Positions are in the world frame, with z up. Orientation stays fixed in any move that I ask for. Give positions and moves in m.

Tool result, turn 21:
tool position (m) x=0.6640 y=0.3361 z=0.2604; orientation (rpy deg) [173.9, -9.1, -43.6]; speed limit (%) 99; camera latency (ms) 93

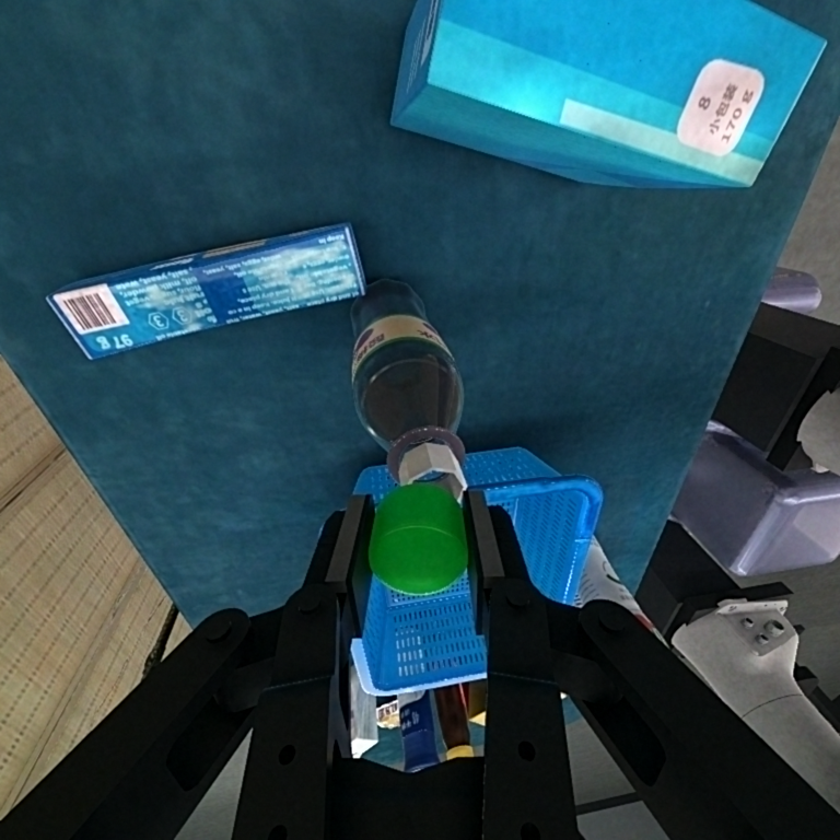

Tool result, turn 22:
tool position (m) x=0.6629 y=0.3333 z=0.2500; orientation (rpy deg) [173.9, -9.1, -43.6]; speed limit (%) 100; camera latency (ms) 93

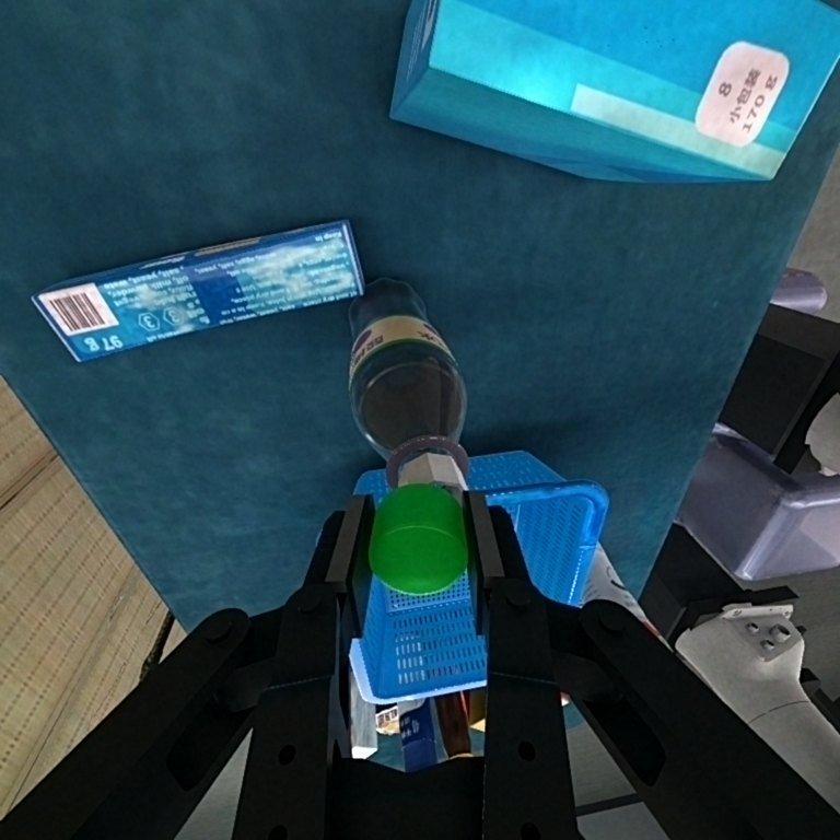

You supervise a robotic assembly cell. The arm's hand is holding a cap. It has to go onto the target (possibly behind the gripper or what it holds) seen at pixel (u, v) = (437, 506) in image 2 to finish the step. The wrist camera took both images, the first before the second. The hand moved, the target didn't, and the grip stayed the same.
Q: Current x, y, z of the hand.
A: x=0.6629 y=0.3333 z=0.2500
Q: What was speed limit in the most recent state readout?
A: 100%
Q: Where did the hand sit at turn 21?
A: x=0.6640 y=0.3361 z=0.2604
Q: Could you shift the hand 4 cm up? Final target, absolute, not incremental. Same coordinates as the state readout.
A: x=0.6629 y=0.3333 z=0.2900
